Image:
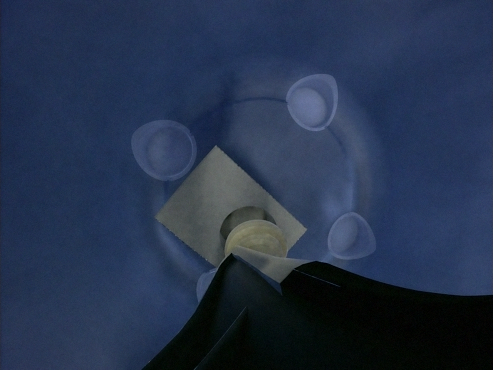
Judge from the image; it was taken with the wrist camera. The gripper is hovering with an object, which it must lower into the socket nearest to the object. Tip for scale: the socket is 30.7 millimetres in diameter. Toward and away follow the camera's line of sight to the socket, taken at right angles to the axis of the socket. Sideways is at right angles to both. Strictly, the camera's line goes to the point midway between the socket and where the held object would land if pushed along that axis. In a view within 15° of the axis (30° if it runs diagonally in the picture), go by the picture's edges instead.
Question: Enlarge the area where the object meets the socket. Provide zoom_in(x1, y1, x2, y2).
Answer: zoom_in(170, 190, 310, 330)
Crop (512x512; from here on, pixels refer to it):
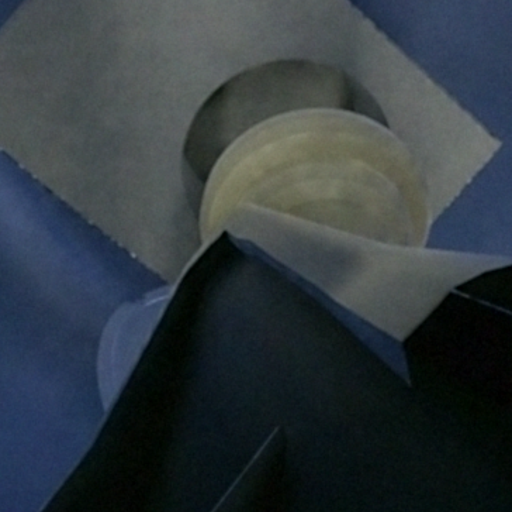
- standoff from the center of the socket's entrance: 22 mm
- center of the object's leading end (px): (314,209)
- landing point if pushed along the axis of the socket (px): (285,154)
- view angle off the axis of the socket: 21°
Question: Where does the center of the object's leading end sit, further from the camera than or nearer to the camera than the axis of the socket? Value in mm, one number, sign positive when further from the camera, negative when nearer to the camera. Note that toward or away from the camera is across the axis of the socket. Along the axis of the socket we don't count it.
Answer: -2
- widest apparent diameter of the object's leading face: 223 px
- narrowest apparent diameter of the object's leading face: 191 px
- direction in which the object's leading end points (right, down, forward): [-0.05, -0.22, 0.97]
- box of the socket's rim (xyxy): [181, 59, 393, 262]
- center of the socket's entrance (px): (289,165)
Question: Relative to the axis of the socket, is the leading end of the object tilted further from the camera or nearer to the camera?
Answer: nearer
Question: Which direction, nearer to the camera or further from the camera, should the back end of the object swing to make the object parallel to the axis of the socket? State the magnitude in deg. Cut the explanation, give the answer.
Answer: nearer, 5°
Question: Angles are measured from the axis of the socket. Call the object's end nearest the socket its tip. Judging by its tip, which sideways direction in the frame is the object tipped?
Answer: Right
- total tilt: 10°
